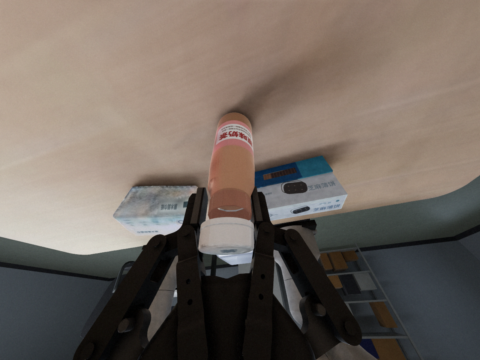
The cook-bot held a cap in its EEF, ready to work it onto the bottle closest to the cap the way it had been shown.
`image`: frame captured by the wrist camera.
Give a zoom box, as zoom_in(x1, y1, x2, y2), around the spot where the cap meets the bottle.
zoom_in(170, 180, 270, 280)
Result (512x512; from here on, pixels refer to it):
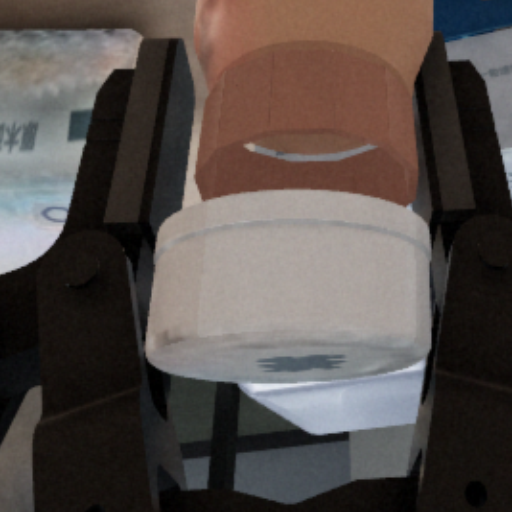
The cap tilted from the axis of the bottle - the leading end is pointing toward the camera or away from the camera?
Toward
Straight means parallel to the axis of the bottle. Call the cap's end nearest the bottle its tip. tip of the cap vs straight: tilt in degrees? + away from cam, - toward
-7°
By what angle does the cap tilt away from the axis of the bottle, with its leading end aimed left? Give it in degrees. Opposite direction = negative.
0
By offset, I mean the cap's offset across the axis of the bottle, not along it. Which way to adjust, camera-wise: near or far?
Near.
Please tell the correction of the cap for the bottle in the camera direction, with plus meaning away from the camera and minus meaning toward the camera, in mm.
-2.6 mm
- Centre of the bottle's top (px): (308, 190)
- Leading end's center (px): (295, 237)
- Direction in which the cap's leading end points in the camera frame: [-0.03, -0.81, 0.58]
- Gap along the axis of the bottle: 6.6 mm
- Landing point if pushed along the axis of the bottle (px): (296, 198)
